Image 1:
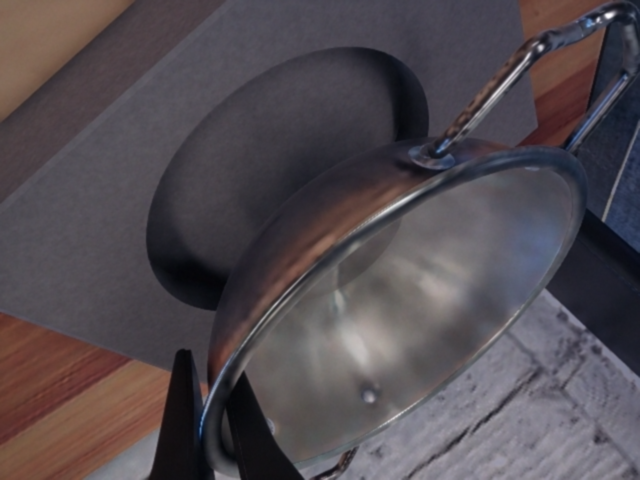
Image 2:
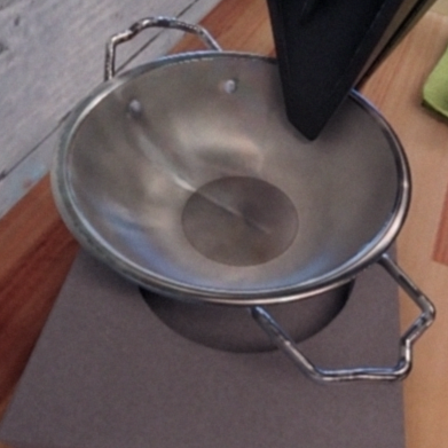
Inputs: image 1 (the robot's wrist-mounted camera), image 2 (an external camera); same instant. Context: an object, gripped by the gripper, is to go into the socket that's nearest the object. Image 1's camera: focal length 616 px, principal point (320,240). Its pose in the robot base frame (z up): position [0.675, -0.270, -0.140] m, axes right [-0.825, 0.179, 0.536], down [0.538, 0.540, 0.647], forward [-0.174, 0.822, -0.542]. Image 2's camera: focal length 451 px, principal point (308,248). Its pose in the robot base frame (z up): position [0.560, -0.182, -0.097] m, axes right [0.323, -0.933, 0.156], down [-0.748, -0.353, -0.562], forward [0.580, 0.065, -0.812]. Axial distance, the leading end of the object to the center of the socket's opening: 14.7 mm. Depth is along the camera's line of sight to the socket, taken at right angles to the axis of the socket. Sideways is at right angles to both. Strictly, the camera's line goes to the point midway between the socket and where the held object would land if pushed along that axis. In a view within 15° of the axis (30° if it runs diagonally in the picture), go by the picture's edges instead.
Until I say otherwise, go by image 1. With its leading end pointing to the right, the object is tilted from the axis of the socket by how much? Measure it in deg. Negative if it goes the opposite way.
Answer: 1
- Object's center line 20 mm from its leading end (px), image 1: (387,302)
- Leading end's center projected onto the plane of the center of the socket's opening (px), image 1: (305,204)
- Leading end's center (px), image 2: (240,219)
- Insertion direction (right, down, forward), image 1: [-0.54, -0.65, 0.54]

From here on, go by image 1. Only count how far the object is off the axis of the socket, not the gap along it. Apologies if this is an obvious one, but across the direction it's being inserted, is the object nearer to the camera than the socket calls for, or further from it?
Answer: further

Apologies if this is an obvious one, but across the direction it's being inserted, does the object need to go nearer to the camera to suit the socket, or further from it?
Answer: nearer
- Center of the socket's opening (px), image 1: (301,196)
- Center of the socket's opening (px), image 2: (249,247)
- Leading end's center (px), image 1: (338,242)
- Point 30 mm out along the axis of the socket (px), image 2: (254,191)
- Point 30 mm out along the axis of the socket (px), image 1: (372,279)
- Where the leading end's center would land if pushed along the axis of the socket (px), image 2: (238,244)
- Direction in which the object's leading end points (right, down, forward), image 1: [-0.53, -0.66, 0.54]
